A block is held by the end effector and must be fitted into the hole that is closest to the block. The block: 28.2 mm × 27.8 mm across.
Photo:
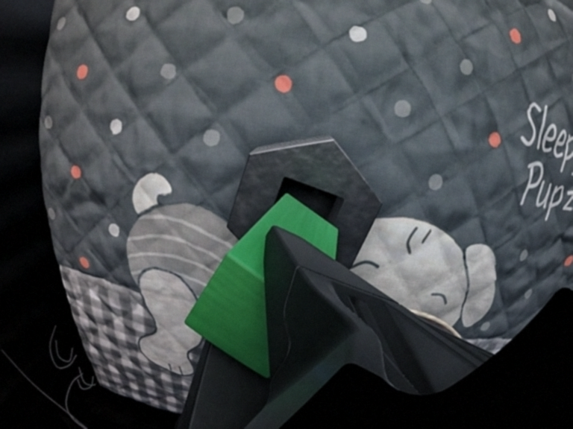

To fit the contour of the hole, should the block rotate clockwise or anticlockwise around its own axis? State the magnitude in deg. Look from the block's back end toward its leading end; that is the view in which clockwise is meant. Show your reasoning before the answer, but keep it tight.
Across its leading end, its midline runs from x=269, y=216 to x=320, y=252
Matched to the hole, that would run from x=266, y=222 to x=324, y=246
So it's rolled about 14° clockwise
Answer: anticlockwise, 14 degrees

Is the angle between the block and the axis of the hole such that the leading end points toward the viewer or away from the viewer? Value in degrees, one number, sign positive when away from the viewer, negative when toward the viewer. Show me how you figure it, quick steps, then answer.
Leading end at x=295, y=234
50 mm back along its center line: x=266, y=290
If it were straight, that would be at x=290, y=301
The difference has a component of 9.0 px toward the viewer
At about 2.69 px/mm, that's 9.0 / 2.69 = 3.3 mm
Its back end leans asin(3.3 / 50) = 4° that way, so its leading end points away from the viewer
Answer: 4

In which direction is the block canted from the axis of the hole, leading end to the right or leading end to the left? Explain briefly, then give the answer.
Leading end at x=295, y=234
50 mm back along its center line: x=266, y=290
If it were straight, that would be at x=290, y=301
The difference has a component of 23.9 px to the left
At about 3.37 px/mm, that's 23.9 / 3.37 = 7.1 mm
Its back end leans asin(7.1 / 50) = 8° that way, so its leading end points to the right
Answer: right

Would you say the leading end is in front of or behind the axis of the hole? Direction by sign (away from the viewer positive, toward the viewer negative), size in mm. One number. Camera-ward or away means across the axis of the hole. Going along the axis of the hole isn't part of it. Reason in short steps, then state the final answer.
Leading end at x=295, y=234, hole at x=303, y=215
Gap along the axis ≈ 8.2 mm
Pushed straight in, it lands at x=295, y=227
Its miss has a component of 12.3 px away from the viewer
Scale that way ≈ 1.97 px/mm
Offset = 12.3 / 1.97 = 6.2 mm
Answer: 6.2

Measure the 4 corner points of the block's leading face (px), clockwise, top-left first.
x=286, y=192, x=339, y=229, x=303, y=273, x=254, y=239

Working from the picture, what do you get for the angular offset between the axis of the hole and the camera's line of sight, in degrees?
20 degrees
